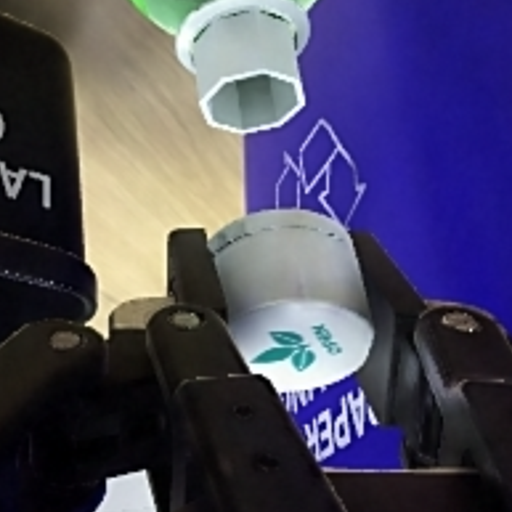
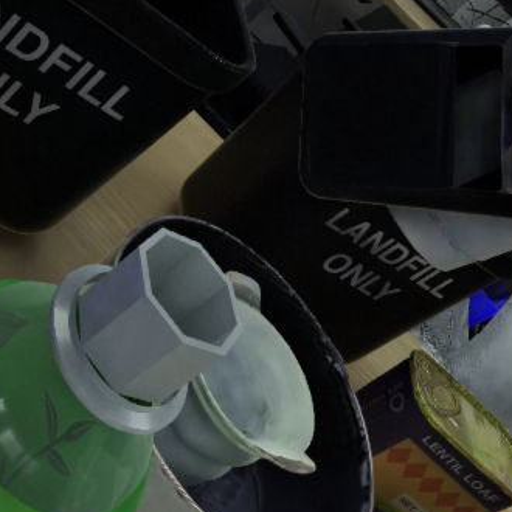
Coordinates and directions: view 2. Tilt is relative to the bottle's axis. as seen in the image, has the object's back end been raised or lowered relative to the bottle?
it's been lowered.
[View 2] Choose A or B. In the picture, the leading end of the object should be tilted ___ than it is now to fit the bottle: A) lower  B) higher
A
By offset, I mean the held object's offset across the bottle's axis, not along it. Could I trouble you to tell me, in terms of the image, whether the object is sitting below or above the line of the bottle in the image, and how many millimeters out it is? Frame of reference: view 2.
Below, 5.9 mm
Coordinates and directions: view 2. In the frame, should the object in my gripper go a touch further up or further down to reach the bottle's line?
up
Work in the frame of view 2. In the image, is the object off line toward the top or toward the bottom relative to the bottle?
Toward the bottom
